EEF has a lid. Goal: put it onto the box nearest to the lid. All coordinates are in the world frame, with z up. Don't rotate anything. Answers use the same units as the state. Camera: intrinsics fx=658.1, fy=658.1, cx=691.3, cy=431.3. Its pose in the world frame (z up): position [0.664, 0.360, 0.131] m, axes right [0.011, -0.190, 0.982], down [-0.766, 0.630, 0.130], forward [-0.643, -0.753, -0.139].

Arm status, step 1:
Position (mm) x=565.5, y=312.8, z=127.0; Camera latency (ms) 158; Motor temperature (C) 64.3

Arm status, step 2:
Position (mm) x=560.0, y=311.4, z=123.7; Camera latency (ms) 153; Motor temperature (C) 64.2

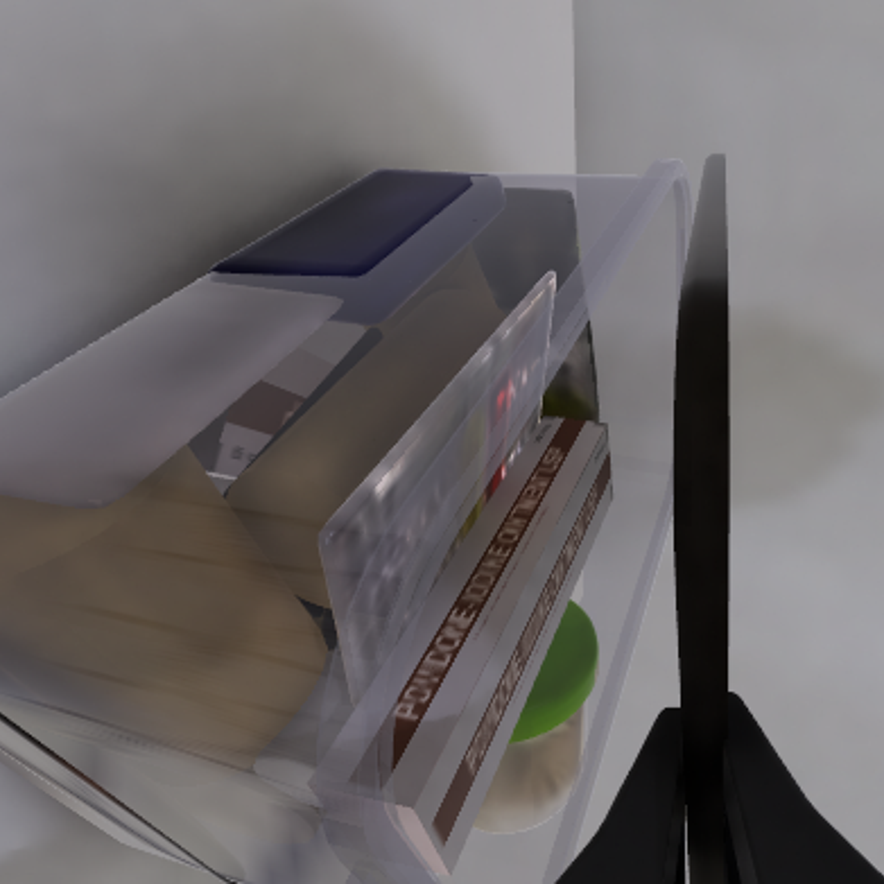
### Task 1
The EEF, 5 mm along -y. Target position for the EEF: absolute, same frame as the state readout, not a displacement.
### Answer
x=560.0, y=306.4, z=123.7
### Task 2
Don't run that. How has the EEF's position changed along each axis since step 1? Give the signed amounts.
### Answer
x=-5.5, y=-1.4, z=-3.3
